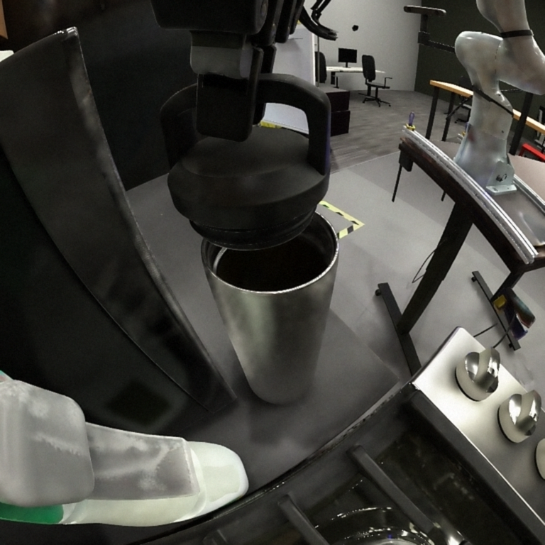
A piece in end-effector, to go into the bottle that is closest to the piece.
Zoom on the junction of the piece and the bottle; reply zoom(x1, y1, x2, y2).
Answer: zoom(130, 70, 440, 380)
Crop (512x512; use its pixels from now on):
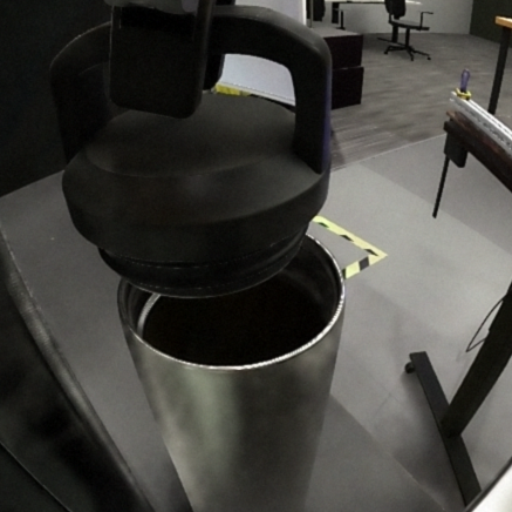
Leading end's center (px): x=203, y=233
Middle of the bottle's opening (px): x=230, y=278
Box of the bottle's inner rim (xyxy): [122, 218, 339, 365]
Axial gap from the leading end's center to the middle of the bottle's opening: 13 mm
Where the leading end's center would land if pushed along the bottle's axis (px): x=206, y=263
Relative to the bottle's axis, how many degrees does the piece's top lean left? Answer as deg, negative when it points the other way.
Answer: -1
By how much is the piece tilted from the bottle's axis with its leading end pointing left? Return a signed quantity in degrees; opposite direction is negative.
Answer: 1
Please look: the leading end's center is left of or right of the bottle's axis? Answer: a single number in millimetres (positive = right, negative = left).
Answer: -7
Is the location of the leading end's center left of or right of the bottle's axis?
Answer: Left
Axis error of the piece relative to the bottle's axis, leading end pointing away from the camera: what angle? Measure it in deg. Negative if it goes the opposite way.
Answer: 1
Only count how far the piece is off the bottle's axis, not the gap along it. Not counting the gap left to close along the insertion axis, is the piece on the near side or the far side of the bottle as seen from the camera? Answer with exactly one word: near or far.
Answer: far
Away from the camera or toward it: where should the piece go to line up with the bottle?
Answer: Toward it
